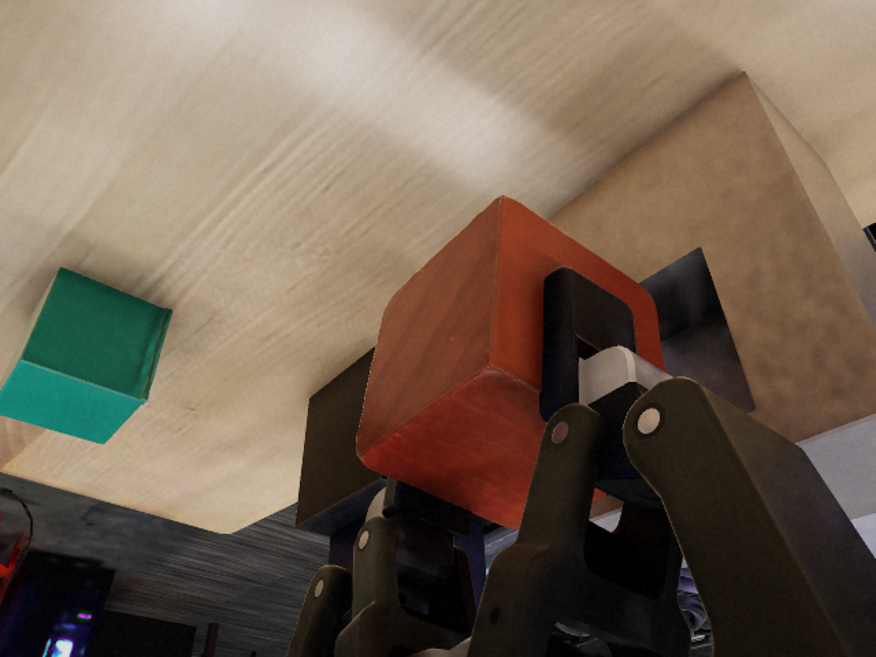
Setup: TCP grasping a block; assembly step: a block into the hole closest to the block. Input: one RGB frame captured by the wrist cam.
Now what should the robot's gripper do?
Tilt the block's back end 9° to the near side, pivoting on its leading end. Shift the block 18 mm toward the top of the picture and 7 mm to the far side. Then slide it straight in.
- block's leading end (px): (587, 414)
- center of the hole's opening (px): (639, 365)
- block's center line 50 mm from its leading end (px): (428, 326)
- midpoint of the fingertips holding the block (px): (509, 342)
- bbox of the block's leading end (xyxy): [520, 294, 681, 534]
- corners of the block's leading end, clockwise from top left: (523, 378), (656, 294), (681, 467), (520, 534)
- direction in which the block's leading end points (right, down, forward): [0.80, 0.45, 0.40]
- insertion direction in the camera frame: [0.76, 0.38, 0.53]
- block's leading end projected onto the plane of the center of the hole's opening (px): (625, 433)
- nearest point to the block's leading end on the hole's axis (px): (604, 343)
